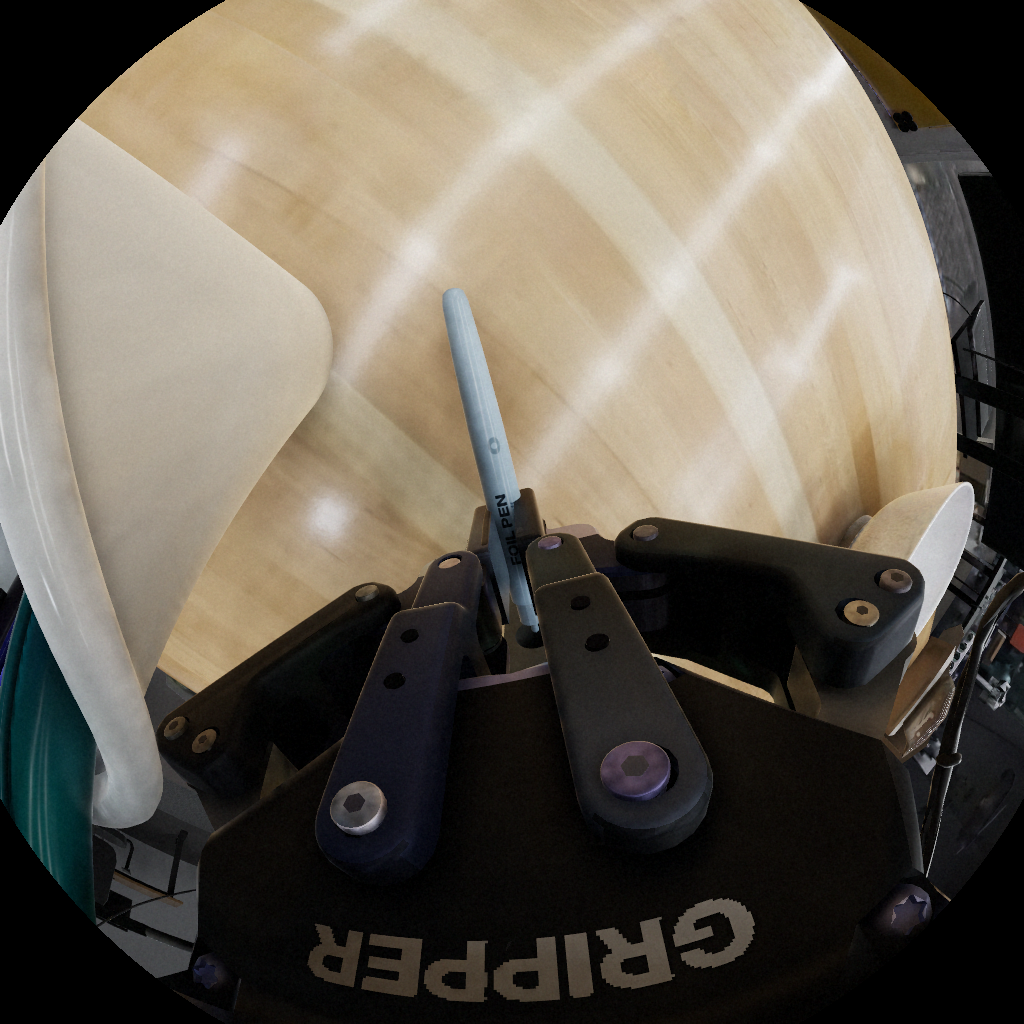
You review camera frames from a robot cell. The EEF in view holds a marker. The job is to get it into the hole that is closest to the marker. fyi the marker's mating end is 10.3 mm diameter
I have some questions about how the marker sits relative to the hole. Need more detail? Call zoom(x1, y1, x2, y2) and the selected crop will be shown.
zoom(460, 530, 600, 670)
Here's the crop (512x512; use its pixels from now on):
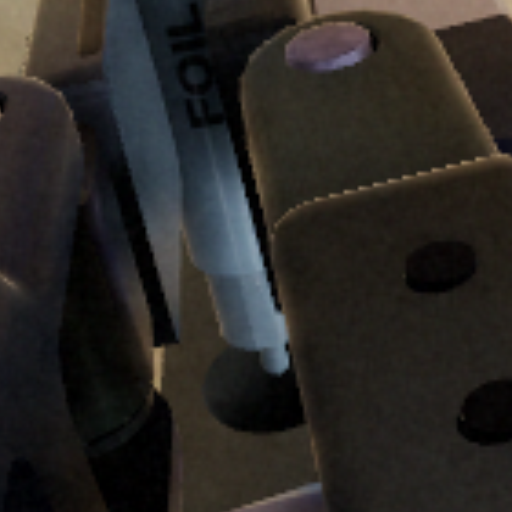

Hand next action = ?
Swing the marker's back end 8° towards the camera, pivoting on its leading end. Move the marker 3.6 mm away from the camera. Then slide it straight in.
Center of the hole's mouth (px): (274, 378)
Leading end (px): (277, 371)
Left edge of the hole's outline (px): (202, 397)
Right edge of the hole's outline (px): (345, 359)
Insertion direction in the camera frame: [0.22, 0.86, 0.46]
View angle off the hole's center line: 45°
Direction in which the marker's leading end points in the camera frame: [0.22, 0.92, 0.33]
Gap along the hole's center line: 4.4 mm
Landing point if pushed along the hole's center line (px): (286, 402)
